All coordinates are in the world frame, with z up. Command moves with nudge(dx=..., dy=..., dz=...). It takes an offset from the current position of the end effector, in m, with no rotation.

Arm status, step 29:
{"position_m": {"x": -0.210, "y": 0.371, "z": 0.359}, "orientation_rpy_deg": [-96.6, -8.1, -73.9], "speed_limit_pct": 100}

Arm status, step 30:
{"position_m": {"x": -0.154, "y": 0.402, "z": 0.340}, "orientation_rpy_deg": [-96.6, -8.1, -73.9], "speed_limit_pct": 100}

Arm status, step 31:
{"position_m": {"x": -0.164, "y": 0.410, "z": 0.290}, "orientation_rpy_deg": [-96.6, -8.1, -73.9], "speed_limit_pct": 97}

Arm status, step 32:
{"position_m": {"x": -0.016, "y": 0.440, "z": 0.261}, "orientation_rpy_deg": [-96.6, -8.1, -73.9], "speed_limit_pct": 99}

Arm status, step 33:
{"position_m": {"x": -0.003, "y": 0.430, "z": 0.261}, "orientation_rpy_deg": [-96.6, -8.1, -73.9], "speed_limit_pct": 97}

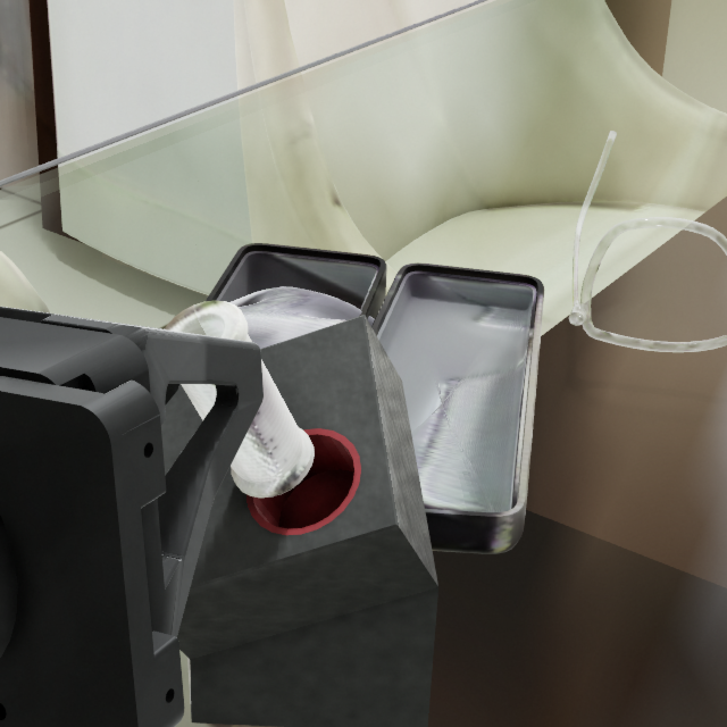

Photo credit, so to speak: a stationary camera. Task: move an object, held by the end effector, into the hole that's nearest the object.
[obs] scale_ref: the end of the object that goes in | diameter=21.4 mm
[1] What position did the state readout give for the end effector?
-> {"x": -0.003, "y": 0.430, "z": 0.261}
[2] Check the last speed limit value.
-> 97%
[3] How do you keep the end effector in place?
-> nudge(dx=0.000, dy=0.000, dz=0.000)
